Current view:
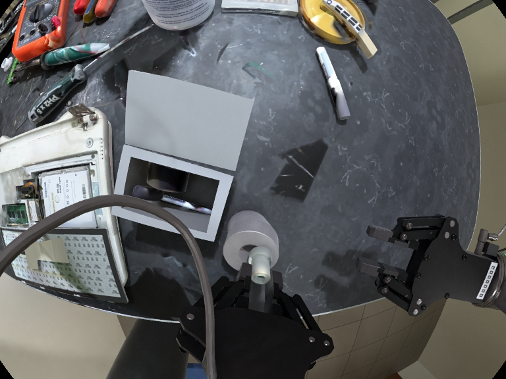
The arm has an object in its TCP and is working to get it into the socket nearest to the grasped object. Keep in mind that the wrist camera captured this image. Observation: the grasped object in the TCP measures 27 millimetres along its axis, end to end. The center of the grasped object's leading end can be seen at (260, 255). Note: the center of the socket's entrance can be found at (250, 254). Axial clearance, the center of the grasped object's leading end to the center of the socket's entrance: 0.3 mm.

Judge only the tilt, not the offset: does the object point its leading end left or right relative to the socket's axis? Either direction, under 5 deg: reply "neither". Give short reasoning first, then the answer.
Leading end at (260, 255)
20 mm back along its center line: (259, 271)
If it were straight, that would be at (259, 270)
The difference has a component of 0.3 px left
At about 1.26 px/mm, that's 0.3 / 1.26 = 0.2 mm
Its back end leans asin(0.2 / 20) = 1° that way, so its leading end points right
Answer: neither
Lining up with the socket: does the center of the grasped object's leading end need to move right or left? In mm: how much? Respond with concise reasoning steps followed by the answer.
Leading end at (260, 255), socket at (250, 254)
Gap along the axis ≈ 0.3 mm
Pushed straight in, it lands at (260, 255)
Its miss has a component of 10.4 px right
Scale that way ≈ 1.15 px/mm
Offset = 10.4 / 1.15 = 9.0 mm
Answer: 9.0 mm left
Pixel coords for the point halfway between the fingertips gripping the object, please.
(258, 272)
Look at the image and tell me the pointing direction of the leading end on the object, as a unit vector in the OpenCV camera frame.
[0.10, -0.38, 0.92]
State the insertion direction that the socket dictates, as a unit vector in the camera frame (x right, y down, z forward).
[0.08, -0.37, 0.93]
